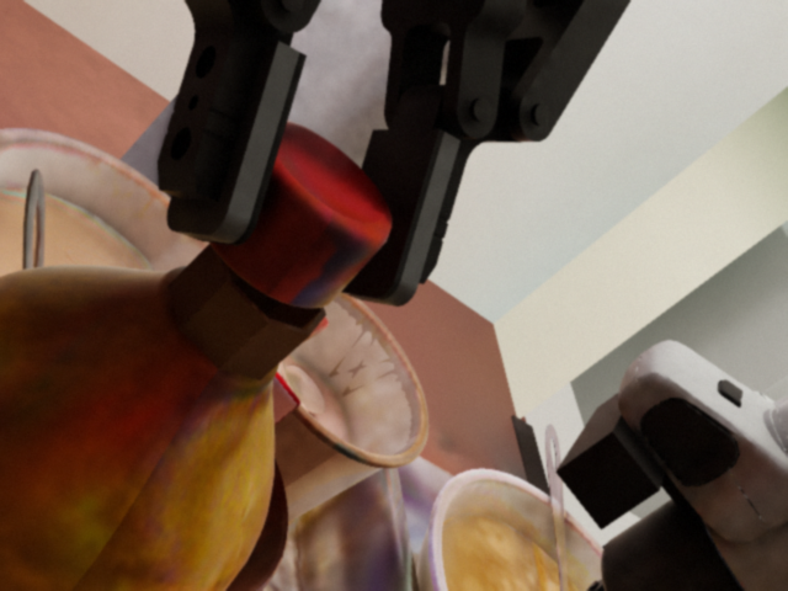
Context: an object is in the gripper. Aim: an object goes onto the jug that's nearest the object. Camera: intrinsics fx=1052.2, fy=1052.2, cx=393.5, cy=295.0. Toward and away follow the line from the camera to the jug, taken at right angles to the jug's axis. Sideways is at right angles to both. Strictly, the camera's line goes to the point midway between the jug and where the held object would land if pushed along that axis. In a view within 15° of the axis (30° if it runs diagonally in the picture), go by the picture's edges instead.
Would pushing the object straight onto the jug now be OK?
Not yet. Swing the object's rear end 5.7° toward the bottom of the picture, pivoting on its leading end. Move the object 5 mm toward the bottom of the picture. Then push it straight on.
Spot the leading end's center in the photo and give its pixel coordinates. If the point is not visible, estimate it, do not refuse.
[265, 248]
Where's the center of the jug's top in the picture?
[271, 277]
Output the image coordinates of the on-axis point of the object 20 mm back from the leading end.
[321, 180]
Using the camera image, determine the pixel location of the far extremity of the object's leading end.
[293, 223]
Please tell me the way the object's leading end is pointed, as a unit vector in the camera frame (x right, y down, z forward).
[-0.62, 0.67, 0.42]
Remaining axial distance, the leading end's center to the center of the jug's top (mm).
4 mm
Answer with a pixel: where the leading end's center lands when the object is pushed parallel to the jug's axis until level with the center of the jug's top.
[253, 260]
